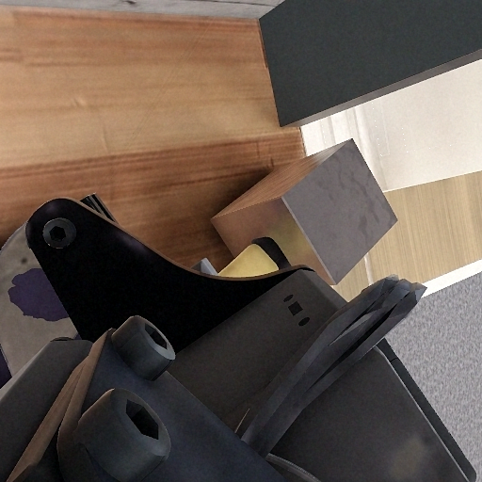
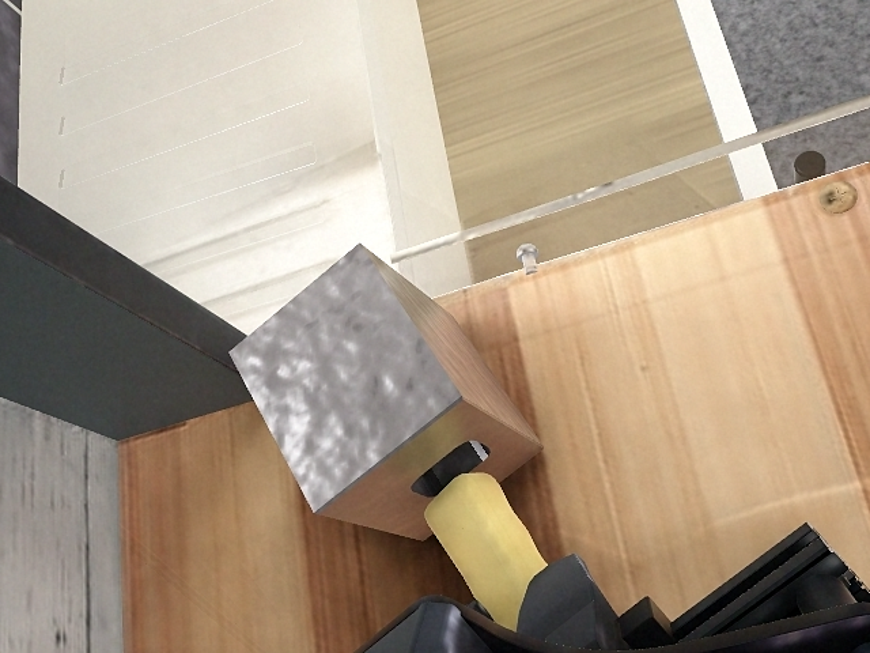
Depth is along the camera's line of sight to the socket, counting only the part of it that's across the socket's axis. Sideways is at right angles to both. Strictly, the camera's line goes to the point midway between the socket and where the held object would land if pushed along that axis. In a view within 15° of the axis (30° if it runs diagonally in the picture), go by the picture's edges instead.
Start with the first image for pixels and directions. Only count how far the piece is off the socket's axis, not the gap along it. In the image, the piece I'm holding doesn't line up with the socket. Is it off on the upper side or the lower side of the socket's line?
upper
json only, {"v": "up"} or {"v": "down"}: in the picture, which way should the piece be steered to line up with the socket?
{"v": "down"}
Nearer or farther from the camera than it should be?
nearer
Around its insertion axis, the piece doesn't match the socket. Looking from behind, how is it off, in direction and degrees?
Counter-clockwise by 20°
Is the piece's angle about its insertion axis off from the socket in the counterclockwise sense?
Yes.
